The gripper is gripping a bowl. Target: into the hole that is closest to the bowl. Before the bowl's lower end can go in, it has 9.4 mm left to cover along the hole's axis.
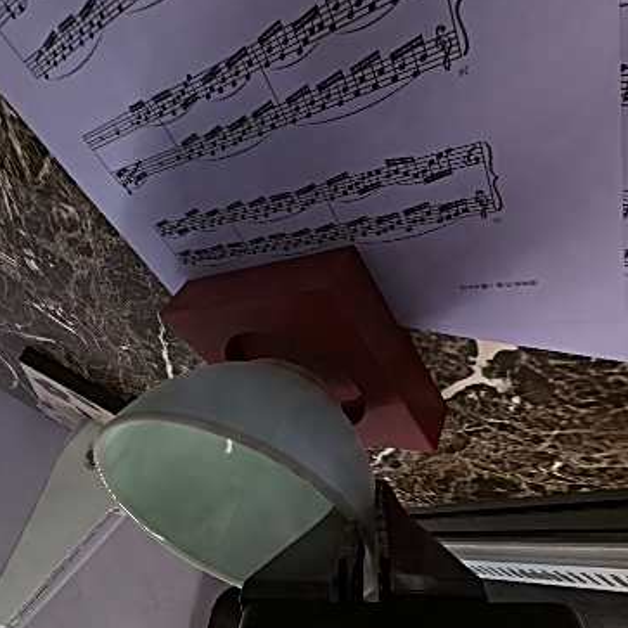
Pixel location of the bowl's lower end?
(287, 403)
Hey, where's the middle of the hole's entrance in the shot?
(292, 385)
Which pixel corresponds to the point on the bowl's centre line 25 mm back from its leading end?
(266, 444)
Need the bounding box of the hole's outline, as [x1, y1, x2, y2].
[224, 331, 364, 428]
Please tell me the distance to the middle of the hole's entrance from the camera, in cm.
21.4 cm
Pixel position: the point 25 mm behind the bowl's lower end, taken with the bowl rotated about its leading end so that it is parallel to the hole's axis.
(262, 448)
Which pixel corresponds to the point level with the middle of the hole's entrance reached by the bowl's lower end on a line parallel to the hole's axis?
(295, 387)
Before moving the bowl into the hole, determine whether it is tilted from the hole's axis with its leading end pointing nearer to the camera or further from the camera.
further
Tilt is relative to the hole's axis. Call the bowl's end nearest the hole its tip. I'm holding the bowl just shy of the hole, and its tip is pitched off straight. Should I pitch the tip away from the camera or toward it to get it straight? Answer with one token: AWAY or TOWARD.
TOWARD
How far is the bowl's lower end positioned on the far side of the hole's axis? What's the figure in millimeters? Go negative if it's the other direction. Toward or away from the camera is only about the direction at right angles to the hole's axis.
1.0
